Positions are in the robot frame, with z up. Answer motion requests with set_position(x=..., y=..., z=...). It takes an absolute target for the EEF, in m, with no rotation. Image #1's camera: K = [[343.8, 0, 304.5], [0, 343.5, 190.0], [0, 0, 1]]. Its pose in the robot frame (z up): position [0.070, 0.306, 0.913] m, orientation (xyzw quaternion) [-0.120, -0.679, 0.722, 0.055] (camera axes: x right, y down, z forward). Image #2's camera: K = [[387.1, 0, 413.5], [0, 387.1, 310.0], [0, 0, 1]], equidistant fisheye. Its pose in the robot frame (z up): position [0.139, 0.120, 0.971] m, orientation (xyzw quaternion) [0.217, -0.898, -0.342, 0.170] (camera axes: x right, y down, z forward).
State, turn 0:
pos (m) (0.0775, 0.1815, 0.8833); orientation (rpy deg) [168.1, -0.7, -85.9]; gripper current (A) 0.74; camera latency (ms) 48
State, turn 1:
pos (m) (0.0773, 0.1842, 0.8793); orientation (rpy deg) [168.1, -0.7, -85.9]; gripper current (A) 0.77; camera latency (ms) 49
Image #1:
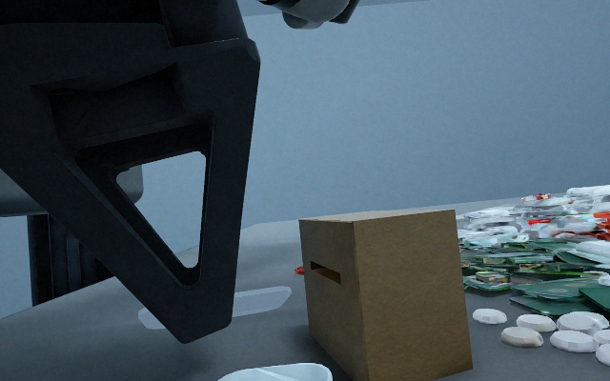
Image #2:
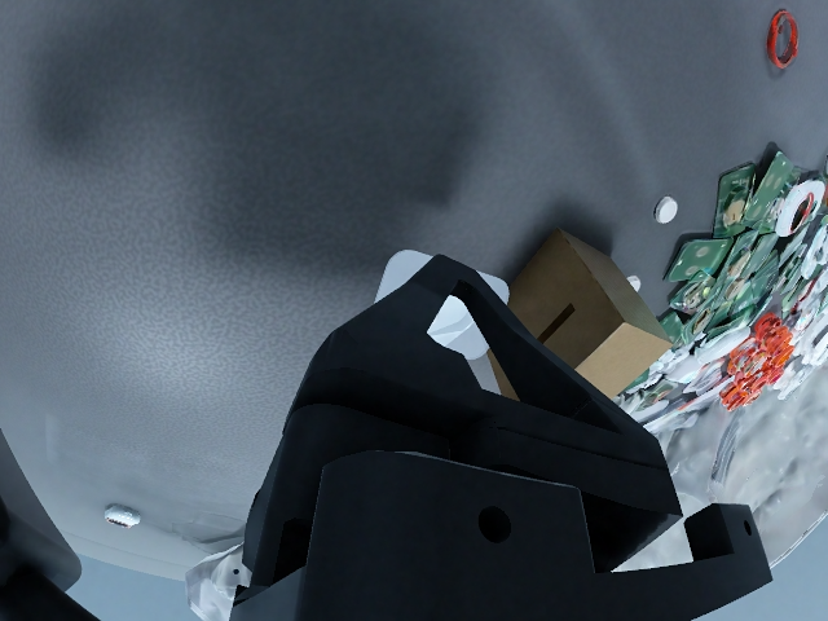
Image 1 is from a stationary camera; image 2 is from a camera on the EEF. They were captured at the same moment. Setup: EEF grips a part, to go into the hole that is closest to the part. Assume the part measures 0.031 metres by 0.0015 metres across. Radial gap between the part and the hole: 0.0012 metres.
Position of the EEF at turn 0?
(0.0775, 0.1815, 0.8833)

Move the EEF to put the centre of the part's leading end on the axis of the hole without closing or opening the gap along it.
set_position(x=0.0775, y=0.1796, z=0.8856)
